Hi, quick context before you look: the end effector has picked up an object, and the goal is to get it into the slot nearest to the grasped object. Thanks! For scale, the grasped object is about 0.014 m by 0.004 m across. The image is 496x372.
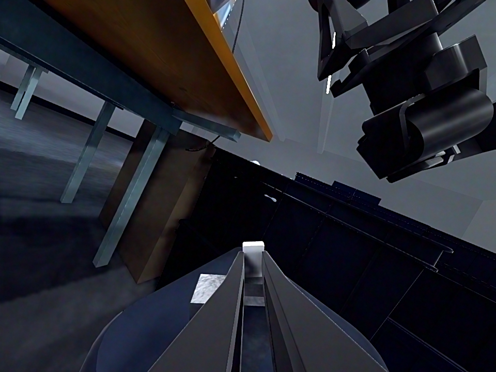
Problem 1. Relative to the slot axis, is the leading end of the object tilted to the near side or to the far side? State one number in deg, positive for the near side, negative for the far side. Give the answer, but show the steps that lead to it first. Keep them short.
If it were straight, the object would be seen about 45° from end-on
It's seen about 39° from end-on
Its rear end leans 45 - 39 = 6° to the near side, so its leading end points to the far side
Final answer: -6
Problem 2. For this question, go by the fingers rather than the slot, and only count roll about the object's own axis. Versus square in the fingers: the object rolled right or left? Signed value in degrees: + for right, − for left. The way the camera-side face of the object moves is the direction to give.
1
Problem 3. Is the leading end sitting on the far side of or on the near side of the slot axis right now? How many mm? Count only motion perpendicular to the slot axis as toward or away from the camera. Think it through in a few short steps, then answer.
Leading end at [253, 274], slot at [253, 289]
Gap along the axis ≈ 2.6 mm
Pushed straight in, it lands at [253, 277]
Its miss has a component of 12.3 px to the far side
Scale that way ≈ 1.28 px/mm
Offset = 12.3 / 1.28 = 9.6 mm
Final answer: Far side, 9.6 mm
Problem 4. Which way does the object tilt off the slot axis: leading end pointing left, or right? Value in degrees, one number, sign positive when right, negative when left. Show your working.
Leading end at [253, 274]
20 mm back along its center line: [253, 252]
If it were straight, that would be at [255, 250]
The difference has a component of 2.4 px left
At about 1.47 px/mm, that's 2.4 / 1.47 = 1.6 mm
Its rear end leans asin(1.6 / 20) = 5° that way, so its leading end points right
Final answer: 5
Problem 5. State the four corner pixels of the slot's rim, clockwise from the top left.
[239, 283], [266, 284], [268, 297], [238, 295]
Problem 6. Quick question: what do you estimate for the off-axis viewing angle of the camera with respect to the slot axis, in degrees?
40°
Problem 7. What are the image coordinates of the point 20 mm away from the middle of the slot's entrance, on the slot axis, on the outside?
[255, 264]
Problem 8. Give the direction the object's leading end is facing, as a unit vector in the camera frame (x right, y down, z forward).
[0.02, 0.94, 0.34]
